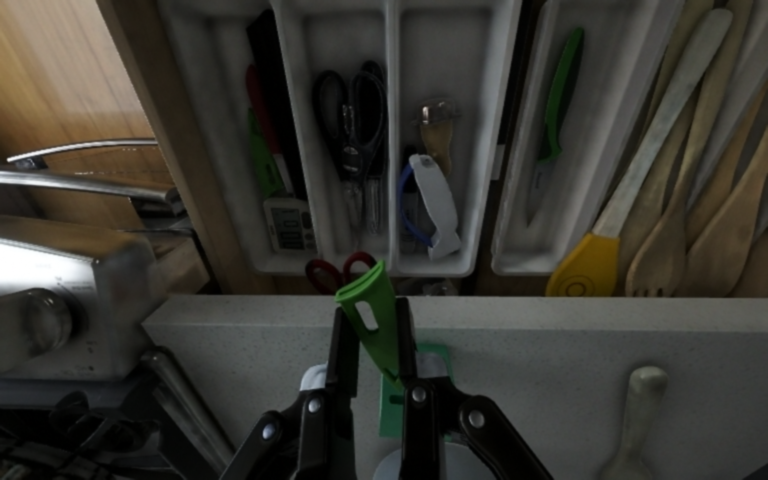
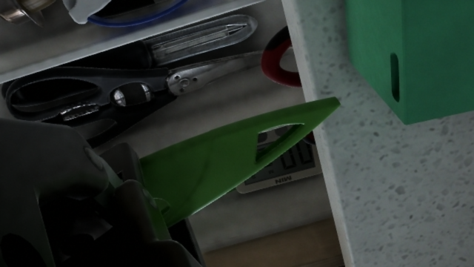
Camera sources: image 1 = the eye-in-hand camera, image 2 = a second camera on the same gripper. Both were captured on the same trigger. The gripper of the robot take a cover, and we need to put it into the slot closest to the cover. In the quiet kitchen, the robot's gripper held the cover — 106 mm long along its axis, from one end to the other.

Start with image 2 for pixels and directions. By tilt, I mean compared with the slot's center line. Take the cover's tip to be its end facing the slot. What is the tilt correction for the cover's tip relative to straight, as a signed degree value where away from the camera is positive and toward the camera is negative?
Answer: +3°
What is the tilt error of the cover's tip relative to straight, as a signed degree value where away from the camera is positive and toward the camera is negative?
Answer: -3°
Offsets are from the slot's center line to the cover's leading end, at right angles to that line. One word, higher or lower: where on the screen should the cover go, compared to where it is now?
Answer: higher
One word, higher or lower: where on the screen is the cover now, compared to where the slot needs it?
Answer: lower
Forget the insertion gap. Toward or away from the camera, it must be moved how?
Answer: Away from the camera
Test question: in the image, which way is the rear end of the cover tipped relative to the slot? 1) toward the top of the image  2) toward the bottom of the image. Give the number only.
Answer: 2
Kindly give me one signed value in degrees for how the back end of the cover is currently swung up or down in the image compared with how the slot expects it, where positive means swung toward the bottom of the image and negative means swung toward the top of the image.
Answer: +14°
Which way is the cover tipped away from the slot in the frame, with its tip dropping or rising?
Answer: rising
